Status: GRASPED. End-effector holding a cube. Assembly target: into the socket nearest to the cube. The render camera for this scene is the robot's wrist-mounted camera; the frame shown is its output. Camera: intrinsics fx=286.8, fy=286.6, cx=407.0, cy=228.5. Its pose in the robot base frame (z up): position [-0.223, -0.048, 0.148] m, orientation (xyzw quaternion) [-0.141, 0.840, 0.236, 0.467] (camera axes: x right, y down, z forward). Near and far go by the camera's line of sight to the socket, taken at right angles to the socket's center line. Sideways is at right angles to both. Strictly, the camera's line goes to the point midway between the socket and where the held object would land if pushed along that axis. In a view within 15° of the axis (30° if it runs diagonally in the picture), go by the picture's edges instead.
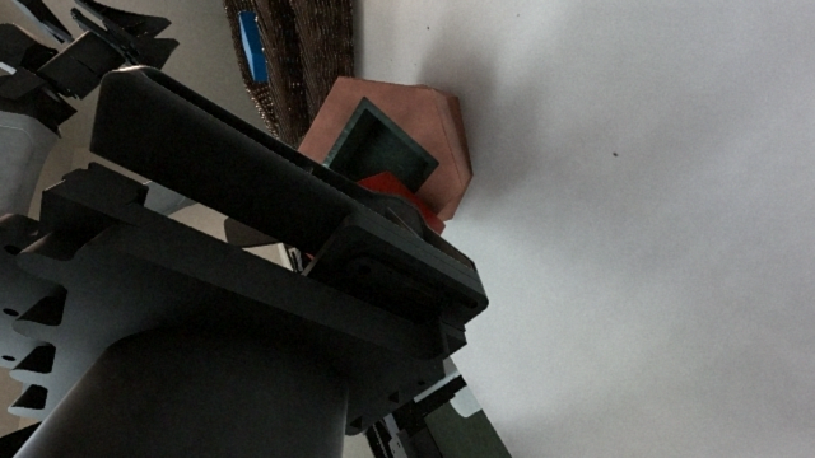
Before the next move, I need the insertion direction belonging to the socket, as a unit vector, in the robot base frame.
[0.64, 0.21, -0.74]
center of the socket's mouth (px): (374, 168)
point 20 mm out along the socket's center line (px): (360, 172)

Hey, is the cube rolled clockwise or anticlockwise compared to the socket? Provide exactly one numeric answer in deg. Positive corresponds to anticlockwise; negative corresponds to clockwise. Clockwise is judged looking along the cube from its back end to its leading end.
-1
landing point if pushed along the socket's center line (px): (394, 223)
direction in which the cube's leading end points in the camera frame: [0.30, -0.31, 0.90]

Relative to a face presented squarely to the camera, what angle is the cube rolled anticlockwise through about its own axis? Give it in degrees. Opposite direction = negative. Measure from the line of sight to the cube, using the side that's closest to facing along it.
6
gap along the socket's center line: 1 mm
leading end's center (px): (393, 224)
